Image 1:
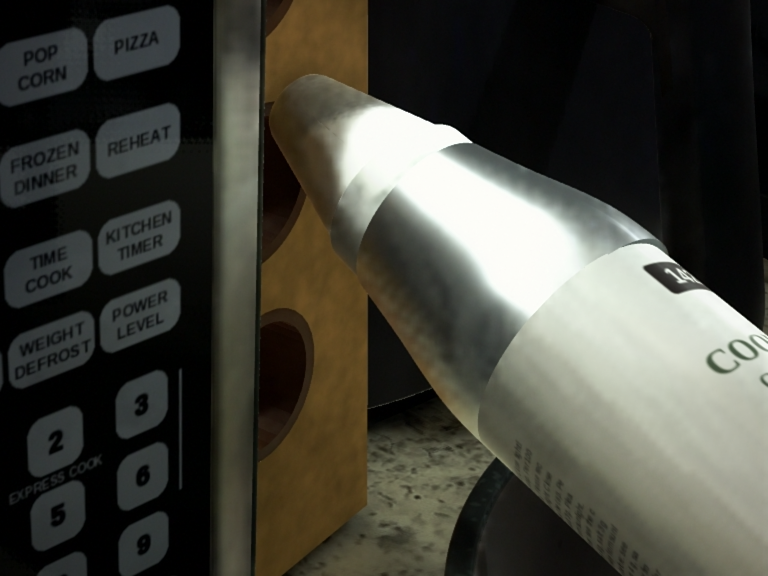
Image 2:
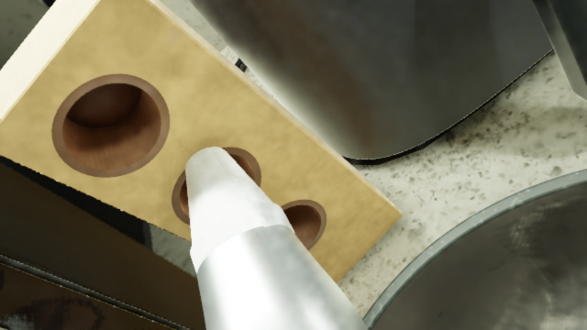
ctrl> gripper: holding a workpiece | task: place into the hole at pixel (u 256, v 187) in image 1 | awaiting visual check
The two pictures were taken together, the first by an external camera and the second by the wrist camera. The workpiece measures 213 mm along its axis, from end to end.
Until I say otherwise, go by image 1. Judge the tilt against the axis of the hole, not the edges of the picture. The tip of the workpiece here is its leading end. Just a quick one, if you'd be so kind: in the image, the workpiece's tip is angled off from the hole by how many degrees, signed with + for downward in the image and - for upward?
-20°

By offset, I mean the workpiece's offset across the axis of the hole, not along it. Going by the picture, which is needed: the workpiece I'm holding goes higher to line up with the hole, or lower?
lower

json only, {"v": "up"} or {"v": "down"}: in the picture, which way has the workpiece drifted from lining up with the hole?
{"v": "up"}

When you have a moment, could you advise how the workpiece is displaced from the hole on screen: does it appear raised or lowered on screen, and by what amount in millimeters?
Raised, 21.3 mm

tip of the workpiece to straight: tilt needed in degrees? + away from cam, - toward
-3°

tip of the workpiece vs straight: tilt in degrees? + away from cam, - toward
+3°
